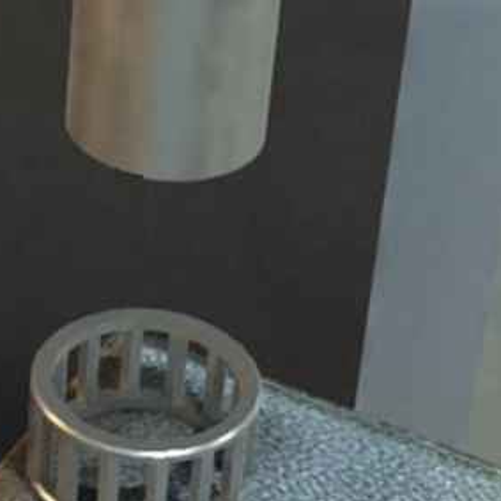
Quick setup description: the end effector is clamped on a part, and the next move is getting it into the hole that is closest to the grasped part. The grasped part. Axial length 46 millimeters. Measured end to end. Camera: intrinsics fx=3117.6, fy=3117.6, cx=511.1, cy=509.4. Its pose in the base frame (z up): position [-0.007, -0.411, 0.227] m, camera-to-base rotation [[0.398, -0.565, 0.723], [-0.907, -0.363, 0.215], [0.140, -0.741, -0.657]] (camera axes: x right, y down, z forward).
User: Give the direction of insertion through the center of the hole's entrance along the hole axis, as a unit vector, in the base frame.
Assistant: [0.00, 0.00, -1.00]
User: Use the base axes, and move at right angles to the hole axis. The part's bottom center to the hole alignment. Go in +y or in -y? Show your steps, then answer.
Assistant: Move right ≈ 0.3 mm, along [0.43, -0.90, 0.00]
Move away from the camera ≈ 2.2 mm, along [0.90, 0.43, 0.00]
y: 0.3 × -0.9 + 2.2 × 0.43 = 0.7 mm
Final answer: +y
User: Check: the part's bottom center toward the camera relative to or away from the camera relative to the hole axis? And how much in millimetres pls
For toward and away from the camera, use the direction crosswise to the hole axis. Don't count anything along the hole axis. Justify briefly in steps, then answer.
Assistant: Bottom at (165, 131), hole at (147, 378)
Gap along the axis ≈ 33.8 mm
Pushed straight in, it lands at (144, 391)
Its miss has a component of 12.9 px toward the camera
Scale that way ≈ 5.97 px/mm
Offset = 12.9 / 5.97 = 2.2 mm
Final answer: toward, 2.2 mm
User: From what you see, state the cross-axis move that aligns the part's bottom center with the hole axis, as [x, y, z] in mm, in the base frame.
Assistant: [2.1, 0.7, 0.0]
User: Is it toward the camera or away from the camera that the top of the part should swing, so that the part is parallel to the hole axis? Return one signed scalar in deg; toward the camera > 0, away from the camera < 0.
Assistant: 4
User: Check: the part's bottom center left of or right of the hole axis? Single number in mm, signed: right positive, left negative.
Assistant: -0.3
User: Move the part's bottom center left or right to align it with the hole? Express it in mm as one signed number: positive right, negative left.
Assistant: 0.3
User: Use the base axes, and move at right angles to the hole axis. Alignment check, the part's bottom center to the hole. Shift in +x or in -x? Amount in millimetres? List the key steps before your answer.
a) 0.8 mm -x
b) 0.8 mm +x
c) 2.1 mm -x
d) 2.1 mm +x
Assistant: Move right ≈ 0.3 mm, along [0.43, -0.90, 0.00]
Move away from the camera ≈ 2.2 mm, along [0.90, 0.43, 0.00]
x: 0.3 × 0.43 + 2.2 × 0.9 = 2.1 mm
Final answer: d
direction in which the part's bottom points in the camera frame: [-0.14, 0.79, 0.60]
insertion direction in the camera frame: [-0.14, 0.74, 0.66]
